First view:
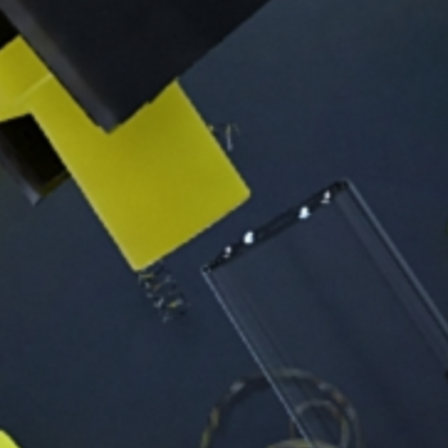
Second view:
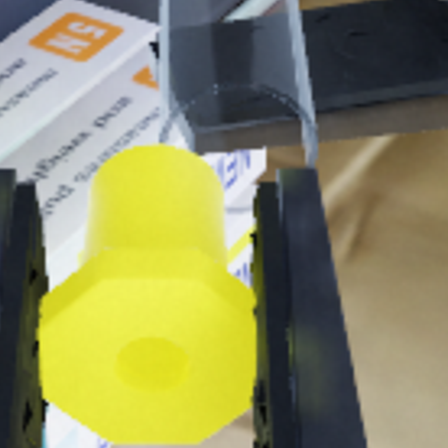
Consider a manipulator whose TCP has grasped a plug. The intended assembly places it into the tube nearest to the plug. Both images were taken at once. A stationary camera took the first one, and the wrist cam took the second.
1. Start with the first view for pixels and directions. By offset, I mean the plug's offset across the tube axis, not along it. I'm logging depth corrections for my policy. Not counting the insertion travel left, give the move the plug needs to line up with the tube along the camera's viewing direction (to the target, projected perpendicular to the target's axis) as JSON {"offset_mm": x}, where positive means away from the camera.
{"offset_mm": -6.8}
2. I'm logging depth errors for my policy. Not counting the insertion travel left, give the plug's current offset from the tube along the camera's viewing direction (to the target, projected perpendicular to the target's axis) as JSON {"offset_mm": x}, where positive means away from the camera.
{"offset_mm": 6.8}
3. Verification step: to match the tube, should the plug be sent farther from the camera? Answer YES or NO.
NO
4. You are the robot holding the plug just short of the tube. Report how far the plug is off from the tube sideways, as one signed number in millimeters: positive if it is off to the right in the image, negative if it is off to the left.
-8.1 mm
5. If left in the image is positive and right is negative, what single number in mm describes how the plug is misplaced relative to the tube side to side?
+8.1 mm
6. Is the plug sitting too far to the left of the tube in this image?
Yes
